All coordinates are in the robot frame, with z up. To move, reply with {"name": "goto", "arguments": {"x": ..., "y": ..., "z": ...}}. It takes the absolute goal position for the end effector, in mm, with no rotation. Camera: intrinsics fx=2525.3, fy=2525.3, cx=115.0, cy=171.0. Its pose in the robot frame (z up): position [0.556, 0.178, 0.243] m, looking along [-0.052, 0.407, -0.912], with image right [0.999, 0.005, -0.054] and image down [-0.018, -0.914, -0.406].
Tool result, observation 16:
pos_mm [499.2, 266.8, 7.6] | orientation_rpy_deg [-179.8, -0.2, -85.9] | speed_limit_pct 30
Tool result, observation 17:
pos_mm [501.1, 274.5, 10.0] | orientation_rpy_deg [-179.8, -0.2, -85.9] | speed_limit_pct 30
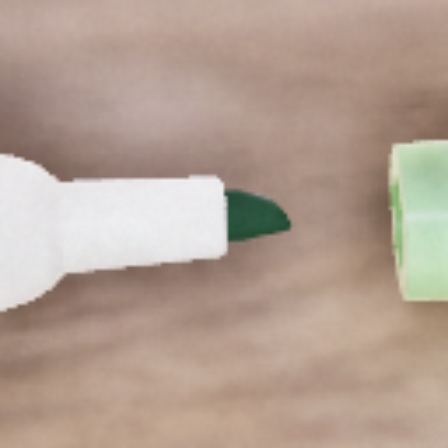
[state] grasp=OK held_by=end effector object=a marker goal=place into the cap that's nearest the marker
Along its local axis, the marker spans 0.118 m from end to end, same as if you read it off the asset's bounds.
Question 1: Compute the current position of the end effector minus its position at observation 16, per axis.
[1.9, 7.7, 2.4]
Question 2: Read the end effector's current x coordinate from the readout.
501.1
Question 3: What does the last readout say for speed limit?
30%
